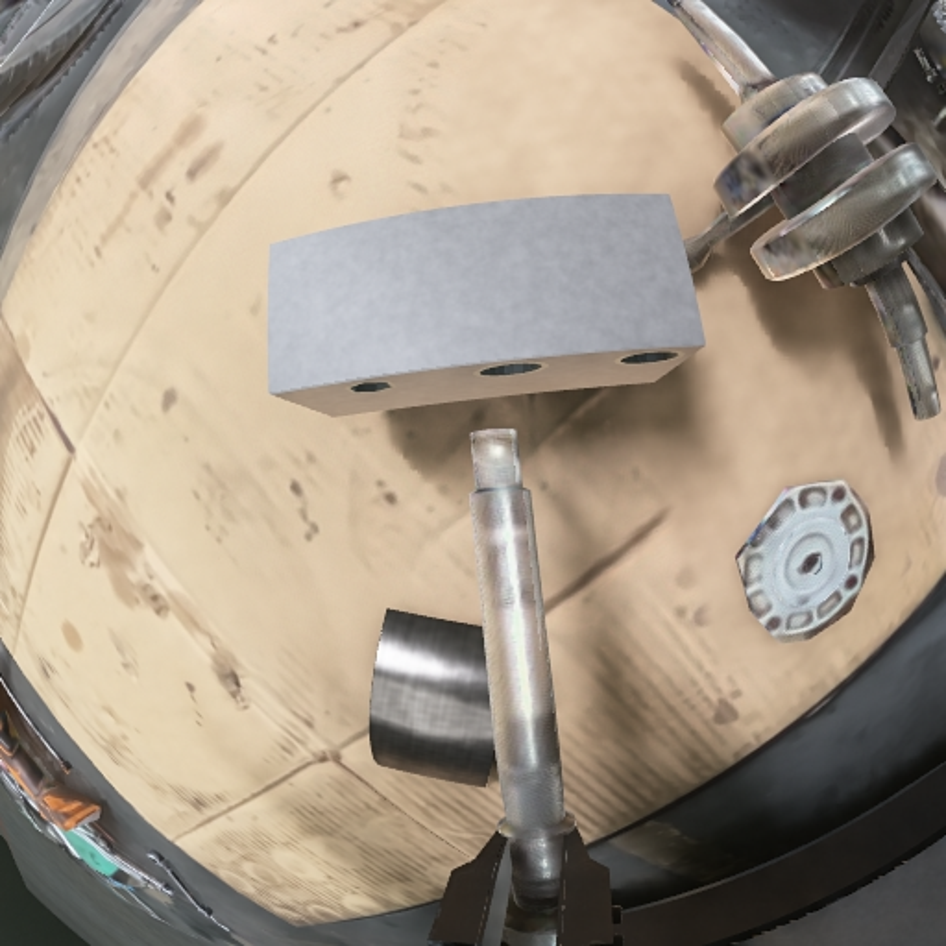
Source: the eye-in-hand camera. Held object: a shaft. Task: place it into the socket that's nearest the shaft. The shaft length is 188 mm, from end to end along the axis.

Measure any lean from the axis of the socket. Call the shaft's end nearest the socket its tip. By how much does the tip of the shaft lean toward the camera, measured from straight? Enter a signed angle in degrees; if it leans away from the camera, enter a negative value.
-4°
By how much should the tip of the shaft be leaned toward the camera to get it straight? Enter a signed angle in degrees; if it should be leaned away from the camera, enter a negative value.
4°
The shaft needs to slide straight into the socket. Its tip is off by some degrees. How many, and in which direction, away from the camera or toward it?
4 degrees, away from the camera.
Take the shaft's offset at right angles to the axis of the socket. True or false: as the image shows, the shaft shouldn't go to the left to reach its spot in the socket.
True
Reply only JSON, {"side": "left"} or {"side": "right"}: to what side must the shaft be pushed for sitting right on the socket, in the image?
{"side": "right"}
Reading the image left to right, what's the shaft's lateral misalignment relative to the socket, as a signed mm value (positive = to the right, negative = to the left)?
-6.6 mm
